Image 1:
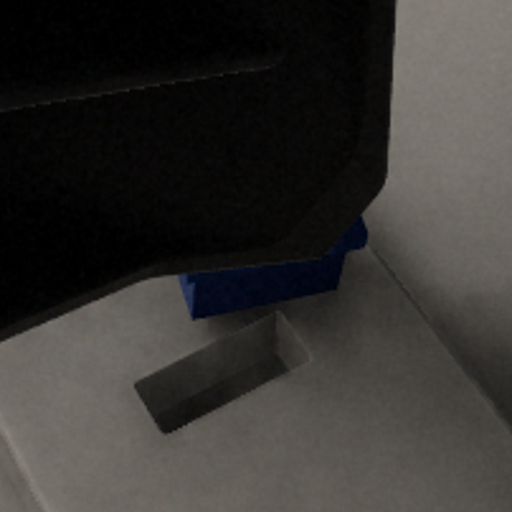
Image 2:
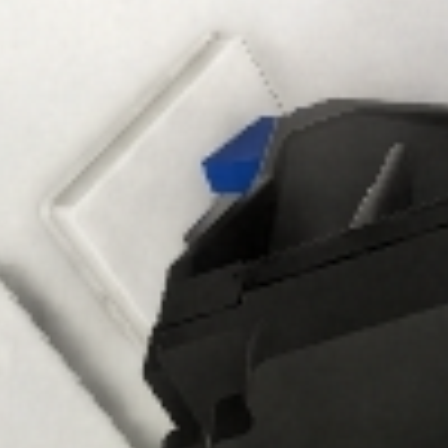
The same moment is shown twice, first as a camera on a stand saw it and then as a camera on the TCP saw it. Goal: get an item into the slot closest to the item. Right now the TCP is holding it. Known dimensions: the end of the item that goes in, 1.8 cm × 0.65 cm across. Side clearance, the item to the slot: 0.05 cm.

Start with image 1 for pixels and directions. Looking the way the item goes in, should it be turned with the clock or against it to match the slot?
Against it
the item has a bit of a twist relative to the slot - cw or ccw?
cw
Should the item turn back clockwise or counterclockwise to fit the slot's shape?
counterclockwise
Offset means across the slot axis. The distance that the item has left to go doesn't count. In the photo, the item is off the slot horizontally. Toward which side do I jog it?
The left side
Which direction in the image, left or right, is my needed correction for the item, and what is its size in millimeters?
Left, 4.0 mm
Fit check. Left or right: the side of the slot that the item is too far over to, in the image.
Right
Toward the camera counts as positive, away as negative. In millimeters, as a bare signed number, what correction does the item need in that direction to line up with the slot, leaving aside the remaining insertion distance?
11.3
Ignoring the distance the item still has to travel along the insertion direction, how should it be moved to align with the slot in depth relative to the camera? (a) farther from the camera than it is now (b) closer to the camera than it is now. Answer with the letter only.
b
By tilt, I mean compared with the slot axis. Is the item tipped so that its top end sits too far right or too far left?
right
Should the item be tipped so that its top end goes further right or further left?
left
